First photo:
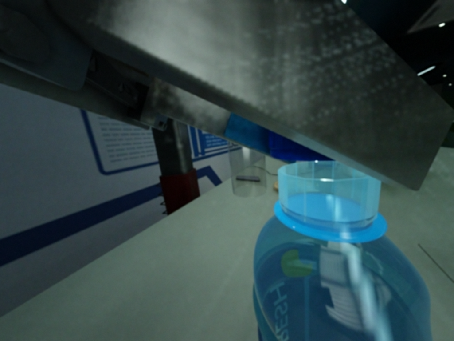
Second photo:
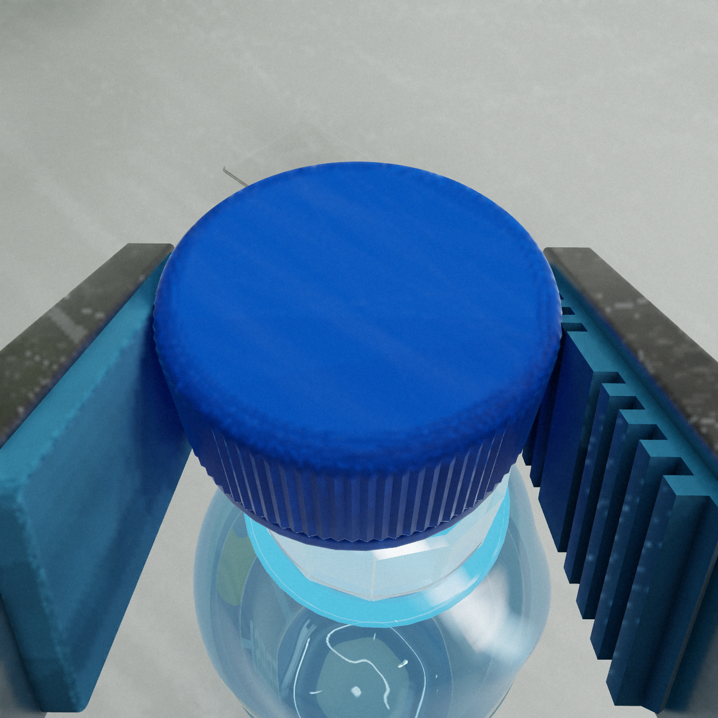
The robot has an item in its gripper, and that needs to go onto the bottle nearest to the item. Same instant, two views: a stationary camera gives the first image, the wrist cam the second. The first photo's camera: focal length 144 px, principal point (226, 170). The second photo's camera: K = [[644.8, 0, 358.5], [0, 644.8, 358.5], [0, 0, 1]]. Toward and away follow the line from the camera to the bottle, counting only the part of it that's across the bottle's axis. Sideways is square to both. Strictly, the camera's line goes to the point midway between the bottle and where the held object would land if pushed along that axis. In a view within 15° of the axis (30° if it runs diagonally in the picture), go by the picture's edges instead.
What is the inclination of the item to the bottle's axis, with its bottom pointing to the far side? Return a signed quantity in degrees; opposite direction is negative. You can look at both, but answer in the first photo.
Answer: -1
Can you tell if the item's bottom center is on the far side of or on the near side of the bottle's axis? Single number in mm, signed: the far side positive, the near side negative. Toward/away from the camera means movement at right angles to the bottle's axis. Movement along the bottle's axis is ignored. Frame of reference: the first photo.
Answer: 3
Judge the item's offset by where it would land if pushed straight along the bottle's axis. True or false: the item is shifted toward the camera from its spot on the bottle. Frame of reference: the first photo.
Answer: False
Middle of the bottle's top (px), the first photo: (321, 168)
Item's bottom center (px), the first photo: (317, 154)
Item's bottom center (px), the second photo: (357, 394)
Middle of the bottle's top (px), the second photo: (381, 424)
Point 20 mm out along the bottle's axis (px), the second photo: (387, 331)
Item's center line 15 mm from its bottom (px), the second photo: (357, 315)
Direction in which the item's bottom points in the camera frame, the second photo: [0.00, 0.60, 0.80]
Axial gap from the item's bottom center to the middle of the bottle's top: 6 mm
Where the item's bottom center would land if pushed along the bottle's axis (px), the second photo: (357, 418)
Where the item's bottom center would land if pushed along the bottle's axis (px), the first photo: (317, 167)
